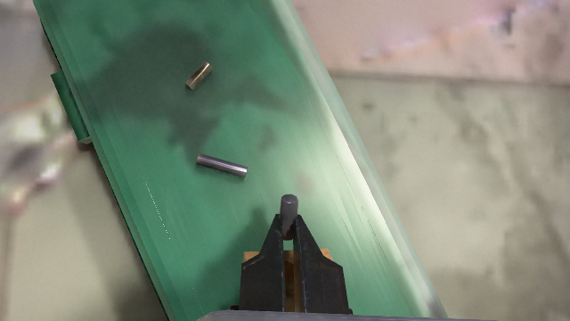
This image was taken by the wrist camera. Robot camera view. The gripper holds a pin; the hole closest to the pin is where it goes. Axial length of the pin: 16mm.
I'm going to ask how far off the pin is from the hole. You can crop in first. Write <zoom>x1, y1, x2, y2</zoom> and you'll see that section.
<zoom>210, 180, 330, 300</zoom>
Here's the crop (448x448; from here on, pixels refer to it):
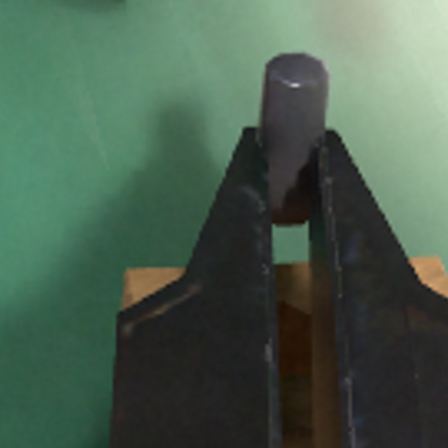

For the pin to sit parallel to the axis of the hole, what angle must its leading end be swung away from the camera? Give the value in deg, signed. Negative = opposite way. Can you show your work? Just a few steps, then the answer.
If it were straight, the pin would be seen about 56° from end-on
It's seen about 51° from end-on
Its rear end leans 56 - 51 = 5° closer to the camera, so its leading end points farther from the camera
=> -5

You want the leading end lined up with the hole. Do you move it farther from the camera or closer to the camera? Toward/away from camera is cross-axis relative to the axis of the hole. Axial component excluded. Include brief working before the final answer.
Leading end at (283, 208), hole at (268, 338)
Gap along the axis ≈ 8.3 mm
Pushed straight in, it lands at (276, 284)
Its miss has a component of 55.2 px farther from the camera
Scale that way ≈ 6.76 px/mm
Offset = 55.2 / 6.76 = 8.2 mm
=> Closer
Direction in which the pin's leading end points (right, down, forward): [-0.08, 0.84, 0.53]
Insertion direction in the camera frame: [-0.08, 0.89, 0.45]
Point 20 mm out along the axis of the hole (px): (287, 146)
